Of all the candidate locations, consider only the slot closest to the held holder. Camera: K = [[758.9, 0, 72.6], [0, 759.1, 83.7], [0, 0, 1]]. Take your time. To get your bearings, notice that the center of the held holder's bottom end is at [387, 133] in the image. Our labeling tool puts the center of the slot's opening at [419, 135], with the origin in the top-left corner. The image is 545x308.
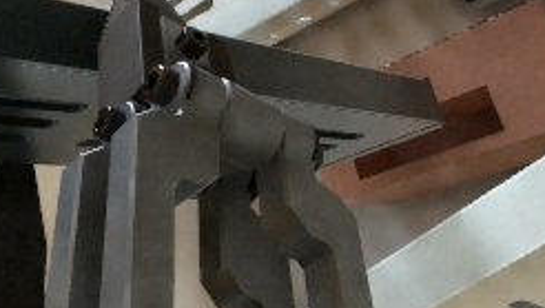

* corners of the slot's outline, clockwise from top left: [346, 139], [486, 84], [504, 130], [359, 180]
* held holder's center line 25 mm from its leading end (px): [349, 128]
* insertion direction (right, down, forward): [0.77, 0.11, 0.62]
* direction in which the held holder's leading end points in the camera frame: [0.77, 0.10, 0.63]
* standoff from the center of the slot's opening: 16.6 mm
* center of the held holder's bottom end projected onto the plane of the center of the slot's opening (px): [411, 136]

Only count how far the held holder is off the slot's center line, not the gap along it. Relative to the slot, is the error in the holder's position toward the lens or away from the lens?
Away from the lens

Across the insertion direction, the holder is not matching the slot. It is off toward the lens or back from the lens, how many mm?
Back from the lens, 2.9 mm.

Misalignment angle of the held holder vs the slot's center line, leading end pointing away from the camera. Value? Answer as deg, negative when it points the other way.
1

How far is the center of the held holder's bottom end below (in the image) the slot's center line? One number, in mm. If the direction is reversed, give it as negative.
0.7

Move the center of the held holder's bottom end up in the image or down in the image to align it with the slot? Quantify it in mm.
0.7 mm up

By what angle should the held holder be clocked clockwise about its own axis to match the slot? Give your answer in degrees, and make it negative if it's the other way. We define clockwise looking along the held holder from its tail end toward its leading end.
0
